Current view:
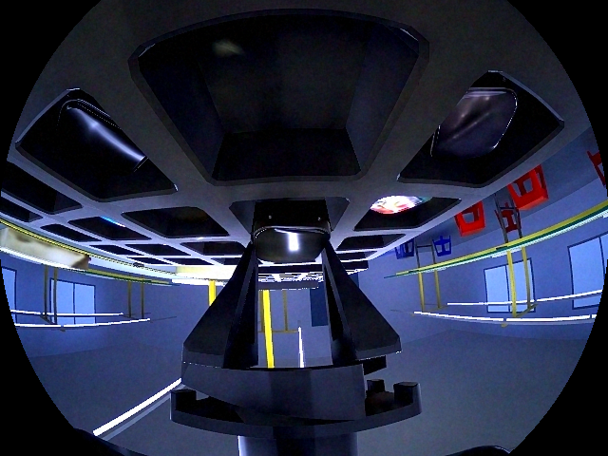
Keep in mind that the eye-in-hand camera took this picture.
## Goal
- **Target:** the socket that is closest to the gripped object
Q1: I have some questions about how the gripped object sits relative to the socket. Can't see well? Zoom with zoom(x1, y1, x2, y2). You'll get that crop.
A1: zoom(200, 100, 400, 300)
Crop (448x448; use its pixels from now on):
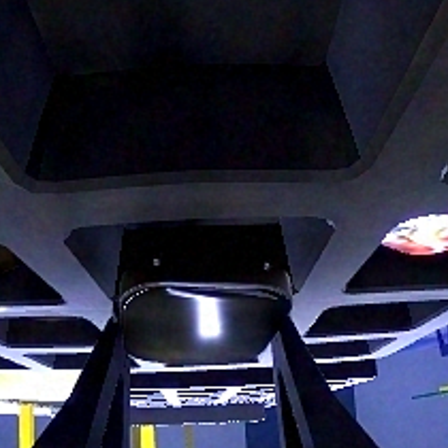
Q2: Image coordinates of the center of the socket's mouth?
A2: (201, 270)
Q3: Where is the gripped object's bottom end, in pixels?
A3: (199, 293)
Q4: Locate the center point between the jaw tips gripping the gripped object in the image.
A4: (198, 323)
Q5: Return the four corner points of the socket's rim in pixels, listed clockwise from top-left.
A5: (54, 228), (342, 216), (294, 296), (114, 304)
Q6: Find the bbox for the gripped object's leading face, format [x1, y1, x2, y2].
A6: [129, 245, 288, 327]
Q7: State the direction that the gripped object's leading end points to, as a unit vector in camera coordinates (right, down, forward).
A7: [-0.06, -0.88, 0.47]
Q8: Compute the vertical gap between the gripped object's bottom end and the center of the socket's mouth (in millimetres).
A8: 6.6
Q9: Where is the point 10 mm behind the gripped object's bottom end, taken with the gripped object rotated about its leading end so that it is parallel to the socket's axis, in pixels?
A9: (200, 330)
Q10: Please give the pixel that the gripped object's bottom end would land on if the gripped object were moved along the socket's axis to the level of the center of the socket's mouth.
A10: (198, 270)
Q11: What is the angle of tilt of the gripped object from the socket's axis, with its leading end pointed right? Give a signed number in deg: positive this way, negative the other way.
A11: 0.3
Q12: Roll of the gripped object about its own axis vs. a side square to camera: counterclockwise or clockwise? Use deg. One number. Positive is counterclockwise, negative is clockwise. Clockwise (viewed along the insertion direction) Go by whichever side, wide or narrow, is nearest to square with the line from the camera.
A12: -7.6
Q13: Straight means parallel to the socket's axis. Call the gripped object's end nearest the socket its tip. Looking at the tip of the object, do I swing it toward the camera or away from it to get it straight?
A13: Toward
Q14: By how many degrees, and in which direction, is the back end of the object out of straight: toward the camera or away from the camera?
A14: 11.4°, toward the camera
